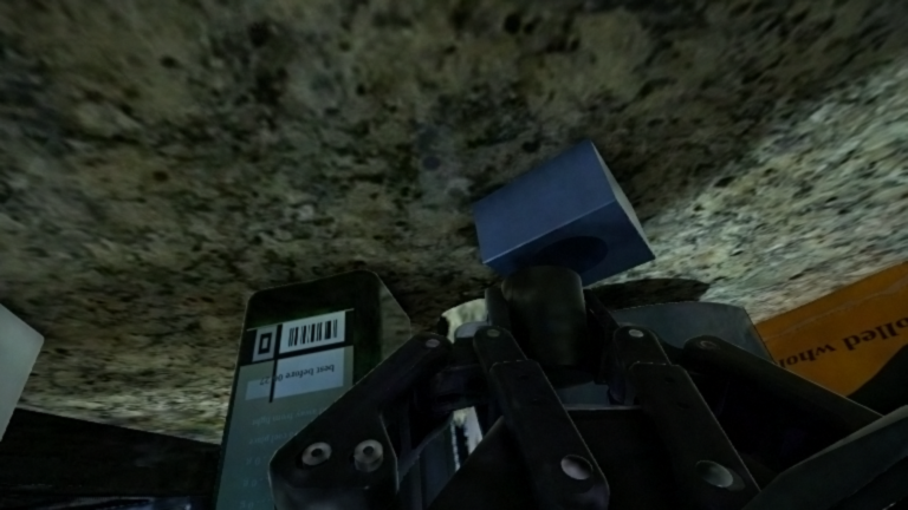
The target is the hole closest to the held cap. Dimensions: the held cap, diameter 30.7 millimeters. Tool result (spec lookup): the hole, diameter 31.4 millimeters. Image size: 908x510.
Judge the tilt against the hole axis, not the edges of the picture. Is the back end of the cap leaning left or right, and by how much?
Left, 8°

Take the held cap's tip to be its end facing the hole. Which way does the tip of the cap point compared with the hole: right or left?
Right

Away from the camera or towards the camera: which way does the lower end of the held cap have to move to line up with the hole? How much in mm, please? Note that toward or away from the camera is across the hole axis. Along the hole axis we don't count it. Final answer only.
0.1 mm towards
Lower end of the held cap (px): [540, 284]
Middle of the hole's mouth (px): [568, 259]
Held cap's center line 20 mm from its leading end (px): [545, 332]
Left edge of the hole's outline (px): [530, 269]
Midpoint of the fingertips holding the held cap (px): [536, 309]

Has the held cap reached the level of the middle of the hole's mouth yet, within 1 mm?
No
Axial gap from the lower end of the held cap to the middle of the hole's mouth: 7.7 mm
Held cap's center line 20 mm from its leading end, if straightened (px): [553, 331]
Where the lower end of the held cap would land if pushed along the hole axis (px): [536, 268]
